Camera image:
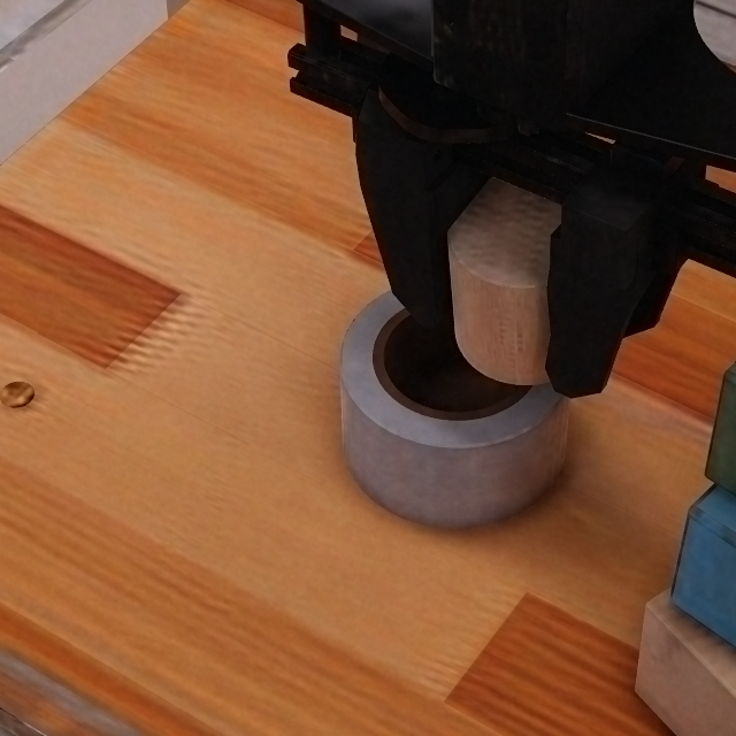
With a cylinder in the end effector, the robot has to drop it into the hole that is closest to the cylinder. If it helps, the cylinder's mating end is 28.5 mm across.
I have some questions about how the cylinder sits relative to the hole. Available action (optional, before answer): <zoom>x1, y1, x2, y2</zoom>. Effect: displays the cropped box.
<zoom>320, 130, 730, 540</zoom>
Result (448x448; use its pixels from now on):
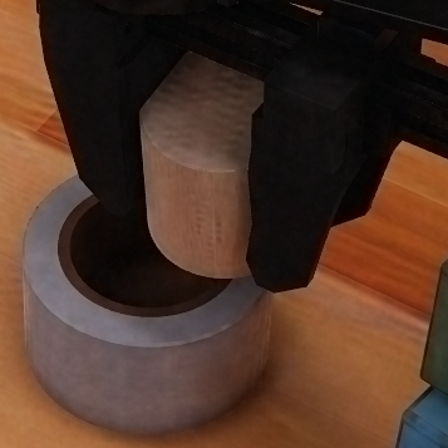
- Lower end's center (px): [226, 217]
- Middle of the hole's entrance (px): [149, 247]
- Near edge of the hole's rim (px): [145, 307]
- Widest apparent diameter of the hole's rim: 159 px
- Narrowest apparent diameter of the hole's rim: 118 px
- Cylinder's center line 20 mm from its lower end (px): [223, 147]
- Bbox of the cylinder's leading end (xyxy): [148, 156, 304, 281]
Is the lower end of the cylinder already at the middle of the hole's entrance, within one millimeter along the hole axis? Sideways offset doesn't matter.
No
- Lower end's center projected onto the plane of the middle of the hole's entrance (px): [222, 280]
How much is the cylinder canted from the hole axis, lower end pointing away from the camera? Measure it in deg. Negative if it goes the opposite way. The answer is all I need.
6
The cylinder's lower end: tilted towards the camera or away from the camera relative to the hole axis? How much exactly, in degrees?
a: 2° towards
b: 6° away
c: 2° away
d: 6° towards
b
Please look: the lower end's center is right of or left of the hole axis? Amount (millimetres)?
13.9 mm right
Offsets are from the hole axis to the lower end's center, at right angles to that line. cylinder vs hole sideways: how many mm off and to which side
13.9 mm, right
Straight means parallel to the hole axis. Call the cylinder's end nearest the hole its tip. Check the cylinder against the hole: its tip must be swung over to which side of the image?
Left
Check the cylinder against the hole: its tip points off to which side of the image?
Right
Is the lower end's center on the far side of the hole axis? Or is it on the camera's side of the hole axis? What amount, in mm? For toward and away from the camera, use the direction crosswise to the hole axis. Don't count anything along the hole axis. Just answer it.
7.6 mm to the camera's side
